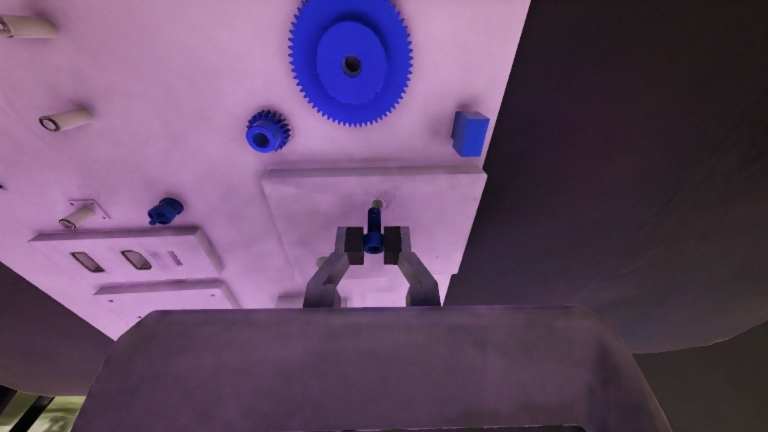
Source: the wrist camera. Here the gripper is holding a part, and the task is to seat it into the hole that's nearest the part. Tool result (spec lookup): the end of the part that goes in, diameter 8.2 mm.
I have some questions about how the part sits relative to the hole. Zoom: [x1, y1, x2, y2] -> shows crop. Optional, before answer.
[320, 170, 420, 270]
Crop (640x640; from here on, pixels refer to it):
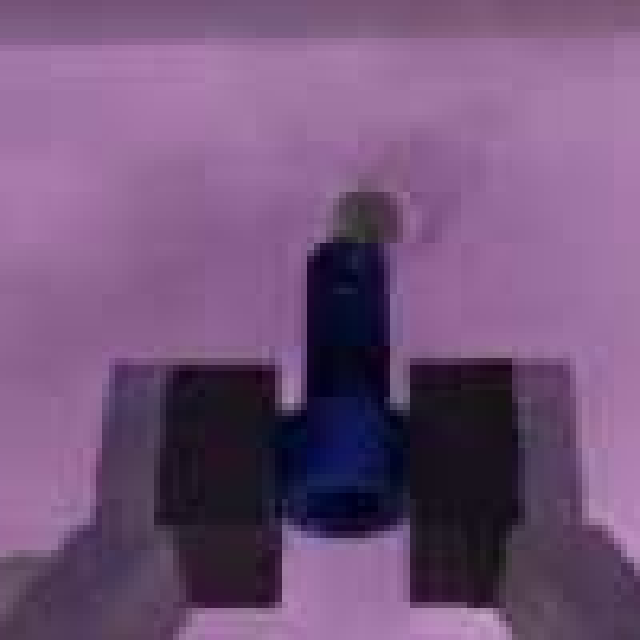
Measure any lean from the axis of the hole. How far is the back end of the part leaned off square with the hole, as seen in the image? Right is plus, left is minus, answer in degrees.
-4.1°
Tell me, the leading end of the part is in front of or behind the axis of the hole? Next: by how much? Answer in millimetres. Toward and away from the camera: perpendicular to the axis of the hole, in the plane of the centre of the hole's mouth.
7.9 mm in front
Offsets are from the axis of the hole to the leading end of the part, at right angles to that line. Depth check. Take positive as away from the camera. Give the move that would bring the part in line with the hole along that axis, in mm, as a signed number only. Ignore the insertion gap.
+7.9
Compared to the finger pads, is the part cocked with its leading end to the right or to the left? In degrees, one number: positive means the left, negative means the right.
-0.3
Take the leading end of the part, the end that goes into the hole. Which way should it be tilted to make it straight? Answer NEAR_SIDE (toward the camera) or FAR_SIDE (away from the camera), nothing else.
FAR_SIDE
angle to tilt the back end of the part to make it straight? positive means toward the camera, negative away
+15.2°
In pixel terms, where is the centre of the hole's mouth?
[366, 222]
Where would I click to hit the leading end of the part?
[347, 260]
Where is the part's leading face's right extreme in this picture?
[389, 259]
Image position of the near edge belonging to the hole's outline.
[363, 188]
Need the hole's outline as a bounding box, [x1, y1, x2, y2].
[325, 189, 406, 254]
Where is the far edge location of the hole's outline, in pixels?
[368, 255]
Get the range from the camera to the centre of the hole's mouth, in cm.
16.7 cm
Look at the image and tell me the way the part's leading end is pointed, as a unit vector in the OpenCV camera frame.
[-0.01, -0.79, 0.61]
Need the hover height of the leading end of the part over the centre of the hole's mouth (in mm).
17.8
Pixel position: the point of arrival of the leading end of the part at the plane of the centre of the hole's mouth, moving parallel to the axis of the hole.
[340, 164]
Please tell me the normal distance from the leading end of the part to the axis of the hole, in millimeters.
8.2
